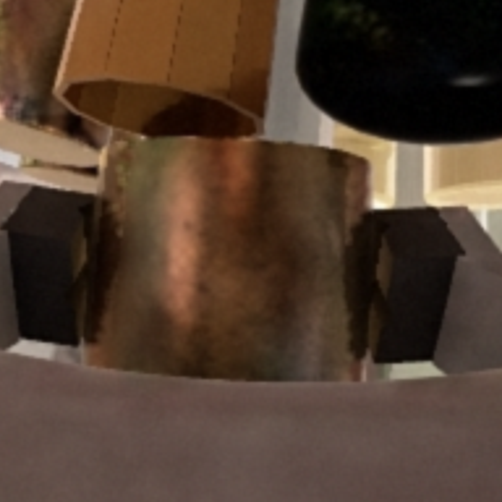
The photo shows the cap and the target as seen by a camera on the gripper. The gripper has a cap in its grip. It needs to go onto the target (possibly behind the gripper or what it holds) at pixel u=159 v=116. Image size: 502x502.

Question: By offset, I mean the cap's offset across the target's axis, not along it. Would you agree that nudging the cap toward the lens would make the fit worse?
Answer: Yes

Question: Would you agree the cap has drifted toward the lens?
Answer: Yes

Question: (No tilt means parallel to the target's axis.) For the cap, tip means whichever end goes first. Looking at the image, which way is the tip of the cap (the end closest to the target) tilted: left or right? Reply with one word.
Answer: left

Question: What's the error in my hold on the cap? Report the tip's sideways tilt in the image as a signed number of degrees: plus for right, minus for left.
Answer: -3°

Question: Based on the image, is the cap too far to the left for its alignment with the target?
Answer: No

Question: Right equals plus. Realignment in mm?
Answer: -12.8 mm

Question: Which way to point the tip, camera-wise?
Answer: Away from the camera.

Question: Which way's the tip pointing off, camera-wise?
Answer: Toward the camera.
